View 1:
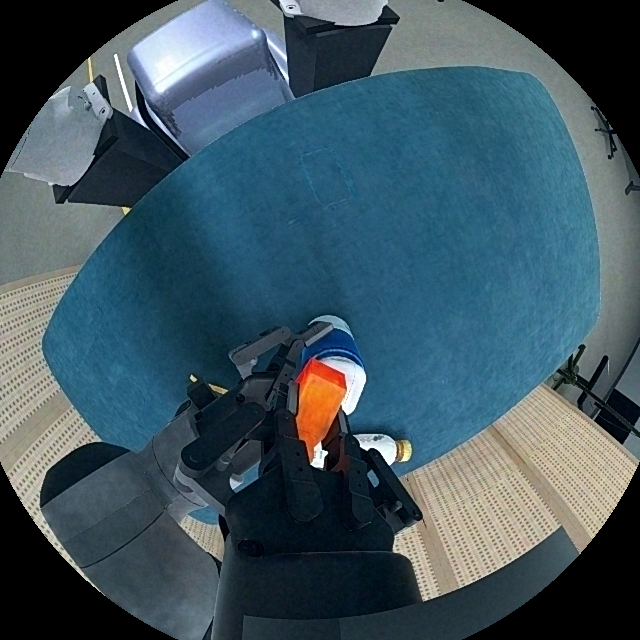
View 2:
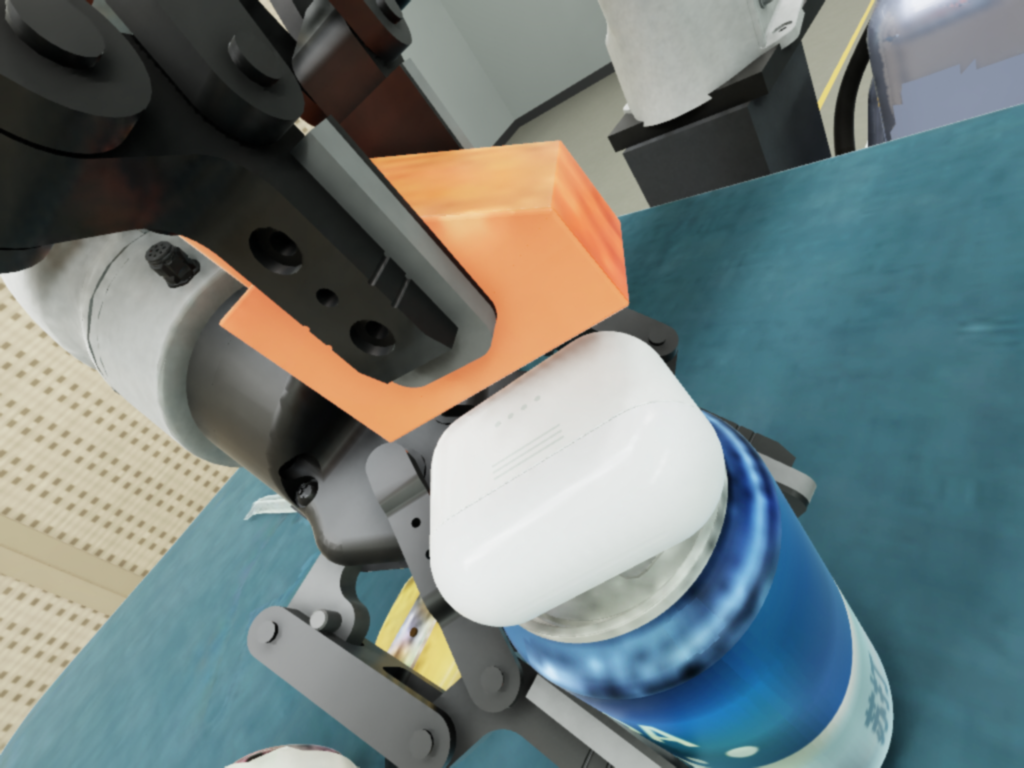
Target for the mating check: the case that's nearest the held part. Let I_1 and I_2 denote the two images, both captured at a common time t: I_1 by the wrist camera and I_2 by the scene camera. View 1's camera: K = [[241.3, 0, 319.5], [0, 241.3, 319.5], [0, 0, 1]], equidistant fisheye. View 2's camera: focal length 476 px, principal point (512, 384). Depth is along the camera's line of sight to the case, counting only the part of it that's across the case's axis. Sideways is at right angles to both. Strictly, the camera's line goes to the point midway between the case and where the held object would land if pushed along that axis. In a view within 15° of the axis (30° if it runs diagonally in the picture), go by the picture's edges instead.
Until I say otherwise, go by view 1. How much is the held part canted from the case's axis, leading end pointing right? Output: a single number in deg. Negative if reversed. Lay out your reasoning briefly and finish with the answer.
Leading end at (308, 392)
50 mm back along its center line: (306, 440)
If it were straight, that would be at (310, 436)
The difference has a component of 5.1 px left
At about 1.55 px/mm, that's 5.1 / 1.55 = 3.3 mm
Its tail end leans asin(3.3 / 50) = 4° that way, so its leading end points right
Answer: 4
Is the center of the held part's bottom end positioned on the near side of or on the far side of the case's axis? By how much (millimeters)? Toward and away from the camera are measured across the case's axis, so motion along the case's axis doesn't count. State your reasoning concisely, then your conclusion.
View 1: leading end at (308, 392), case at (337, 396)
View 2: leading end at (499, 339), case at (522, 432)
Let g be the gap along the axis, d the offset away from view 1's camera, and s the offset to the right in view 1
s ≈ -23.3 mm
In view 1 it looks -7.6 mm out along the axis: 0.6 g + 0.8 d + 0.07 s = -7.6
In view 2 it looks 17.3 mm out along the axis: 0.8 g - 0.59 s = 17.3
Solving: g = 4.4 mm, d = -10.8 mm
Answer: near side, 10.8 mm
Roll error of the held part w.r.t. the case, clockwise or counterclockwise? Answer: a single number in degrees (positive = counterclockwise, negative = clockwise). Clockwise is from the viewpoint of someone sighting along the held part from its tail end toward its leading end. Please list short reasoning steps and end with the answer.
Across its leading end, its midline runs from (292, 385) to (324, 399)
Matched to the case, that would run from (290, 388) to (326, 395)
So it's rolled about 17° clockwise
Answer: -17
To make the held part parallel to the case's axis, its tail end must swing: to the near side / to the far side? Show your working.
Leading end at (308, 392)
50 mm back along its center line: (306, 440)
If it were straight, that would be at (310, 436)
The difference has a component of 4.1 px to the far side
At about 1.05 px/mm, that's 4.1 / 1.05 = 3.9 mm
Its tail end leans asin(3.9 / 50) = 4° that way, so its leading end points to the near side
Answer: near side
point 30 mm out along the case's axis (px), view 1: (342, 419)
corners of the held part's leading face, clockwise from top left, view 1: (311, 357), (345, 373), (306, 420), (276, 408)
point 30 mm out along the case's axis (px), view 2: (400, 309)
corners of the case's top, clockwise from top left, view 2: (432, 431), (596, 320), (666, 434), (430, 571)
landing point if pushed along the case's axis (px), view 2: (511, 352)
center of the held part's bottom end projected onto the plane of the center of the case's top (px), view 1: (308, 389)
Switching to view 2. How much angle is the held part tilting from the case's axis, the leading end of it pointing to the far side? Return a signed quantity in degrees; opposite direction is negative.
-3
